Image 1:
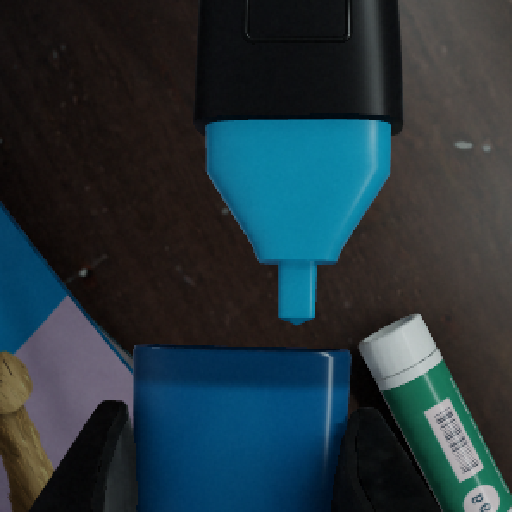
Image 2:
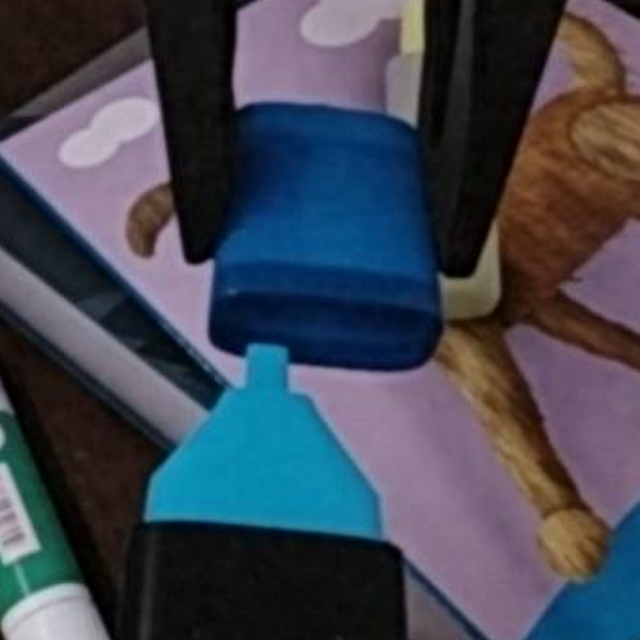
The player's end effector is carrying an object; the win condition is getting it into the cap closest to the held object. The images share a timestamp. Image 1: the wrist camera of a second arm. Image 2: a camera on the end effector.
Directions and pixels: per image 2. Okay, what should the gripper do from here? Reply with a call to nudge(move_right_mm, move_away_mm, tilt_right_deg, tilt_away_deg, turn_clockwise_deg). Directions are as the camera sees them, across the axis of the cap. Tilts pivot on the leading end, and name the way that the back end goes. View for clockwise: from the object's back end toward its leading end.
nudge(6.4, 2.1, 0, -1, 0)
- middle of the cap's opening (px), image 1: (242, 348)
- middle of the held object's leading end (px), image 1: (296, 325)
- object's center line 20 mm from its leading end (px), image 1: (298, 169)
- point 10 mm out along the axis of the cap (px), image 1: (244, 270)
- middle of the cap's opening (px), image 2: (324, 333)
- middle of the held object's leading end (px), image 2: (267, 344)
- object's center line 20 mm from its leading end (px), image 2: (263, 506)
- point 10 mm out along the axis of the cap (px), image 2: (325, 407)
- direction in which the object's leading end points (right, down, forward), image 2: [0.04, -0.82, 0.58]
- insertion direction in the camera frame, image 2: [0.04, -0.81, 0.58]
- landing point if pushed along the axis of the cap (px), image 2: (268, 322)
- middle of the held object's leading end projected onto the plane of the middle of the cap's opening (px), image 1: (295, 350)
